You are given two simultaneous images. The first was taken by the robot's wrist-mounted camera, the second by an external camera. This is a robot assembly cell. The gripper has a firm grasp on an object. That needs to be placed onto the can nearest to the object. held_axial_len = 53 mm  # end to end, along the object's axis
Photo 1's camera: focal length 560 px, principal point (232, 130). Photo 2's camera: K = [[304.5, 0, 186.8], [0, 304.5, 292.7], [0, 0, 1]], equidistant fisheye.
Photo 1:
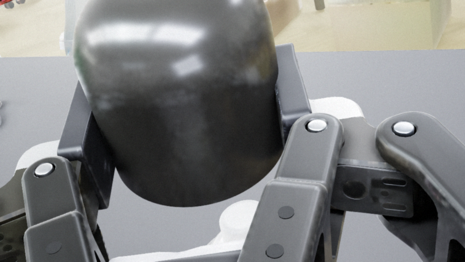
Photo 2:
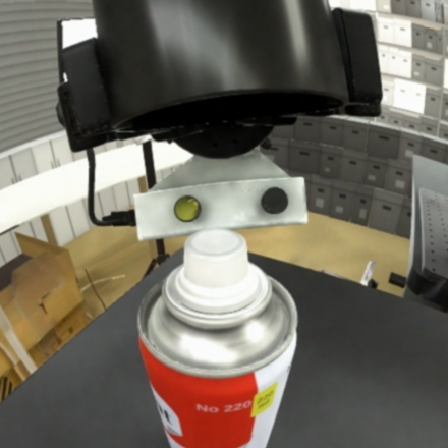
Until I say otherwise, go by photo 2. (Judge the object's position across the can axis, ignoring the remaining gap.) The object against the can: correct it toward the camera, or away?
toward the camera
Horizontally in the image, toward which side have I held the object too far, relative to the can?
The right.
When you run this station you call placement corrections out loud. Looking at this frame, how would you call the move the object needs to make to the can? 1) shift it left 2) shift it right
1
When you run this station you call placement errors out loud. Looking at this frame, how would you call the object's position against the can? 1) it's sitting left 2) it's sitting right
2
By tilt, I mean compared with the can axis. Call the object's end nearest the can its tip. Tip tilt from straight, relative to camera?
11° toward the camera.
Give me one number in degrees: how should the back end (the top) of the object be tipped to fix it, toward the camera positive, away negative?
+11°
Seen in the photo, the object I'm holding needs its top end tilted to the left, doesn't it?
No
